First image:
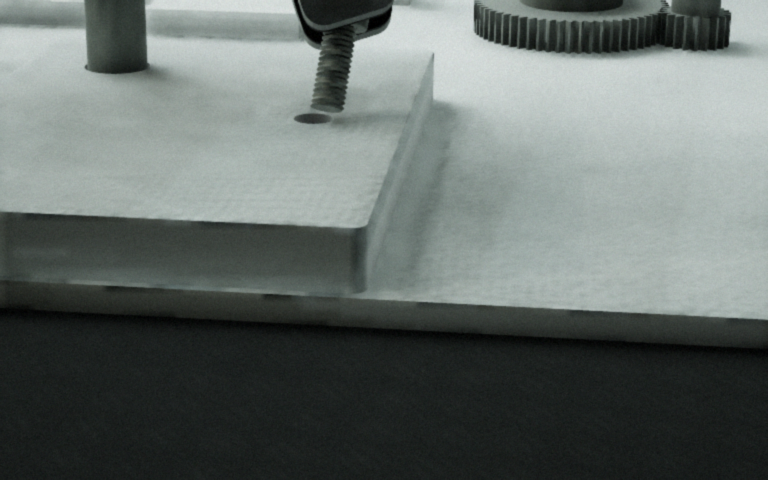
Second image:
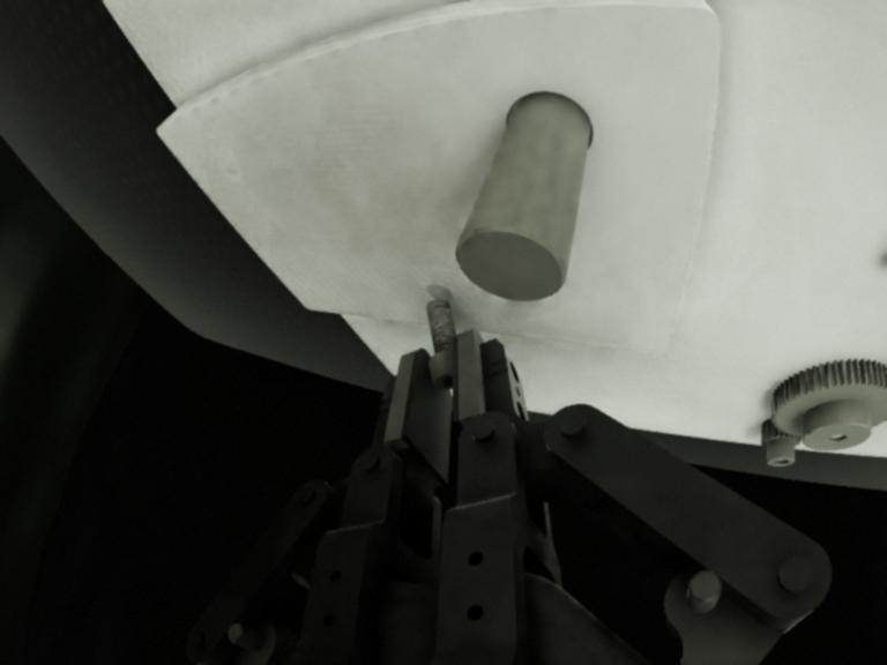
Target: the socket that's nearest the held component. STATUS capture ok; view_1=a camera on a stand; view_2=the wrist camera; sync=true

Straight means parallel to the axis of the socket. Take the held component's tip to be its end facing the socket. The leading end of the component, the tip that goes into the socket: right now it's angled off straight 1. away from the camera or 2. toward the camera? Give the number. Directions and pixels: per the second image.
1
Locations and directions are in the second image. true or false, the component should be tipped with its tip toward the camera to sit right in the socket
true
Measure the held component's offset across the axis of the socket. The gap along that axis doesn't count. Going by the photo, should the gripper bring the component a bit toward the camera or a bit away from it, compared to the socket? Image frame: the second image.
A bit toward the camera, 3 mm.
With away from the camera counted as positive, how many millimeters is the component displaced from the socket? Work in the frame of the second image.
3 mm
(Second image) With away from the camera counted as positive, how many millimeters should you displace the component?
-3 mm
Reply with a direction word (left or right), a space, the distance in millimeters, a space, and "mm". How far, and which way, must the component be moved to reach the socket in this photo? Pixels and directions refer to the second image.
left 1 mm
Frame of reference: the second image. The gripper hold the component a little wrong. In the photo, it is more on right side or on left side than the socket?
Right side
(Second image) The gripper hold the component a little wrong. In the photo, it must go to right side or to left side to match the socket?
Left side
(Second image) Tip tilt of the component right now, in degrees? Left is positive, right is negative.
+27°
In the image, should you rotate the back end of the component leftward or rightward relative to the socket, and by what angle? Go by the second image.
Leftward, 27°
